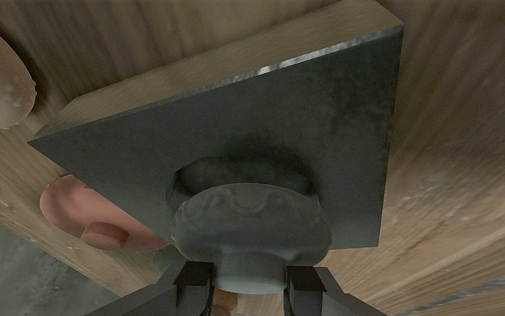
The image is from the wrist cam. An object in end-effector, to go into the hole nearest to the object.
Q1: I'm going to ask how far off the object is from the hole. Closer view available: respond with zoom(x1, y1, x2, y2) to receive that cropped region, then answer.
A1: zoom(160, 36, 440, 316)
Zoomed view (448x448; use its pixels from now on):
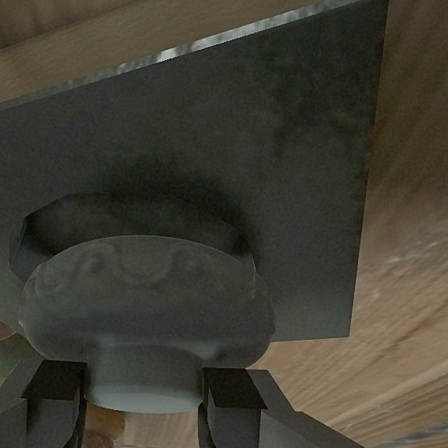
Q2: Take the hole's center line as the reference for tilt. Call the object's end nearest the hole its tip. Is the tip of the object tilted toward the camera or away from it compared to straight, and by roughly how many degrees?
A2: Toward the camera, 4°
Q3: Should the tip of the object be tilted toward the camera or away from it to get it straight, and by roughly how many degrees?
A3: Away from the camera, 4°
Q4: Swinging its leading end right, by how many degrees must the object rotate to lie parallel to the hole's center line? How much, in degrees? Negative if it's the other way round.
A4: 1
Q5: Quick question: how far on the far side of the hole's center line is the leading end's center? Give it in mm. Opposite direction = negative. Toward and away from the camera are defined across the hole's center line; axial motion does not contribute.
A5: 0.5
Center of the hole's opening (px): (130, 274)
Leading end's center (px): (148, 288)
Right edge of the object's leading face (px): (251, 295)
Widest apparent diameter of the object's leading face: 212 px
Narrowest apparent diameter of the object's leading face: 95 px
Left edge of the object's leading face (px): (44, 280)
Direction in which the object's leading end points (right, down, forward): [0.05, -0.77, 0.64]
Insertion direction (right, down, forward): [0.06, -0.73, 0.68]
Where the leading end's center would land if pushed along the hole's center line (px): (149, 277)
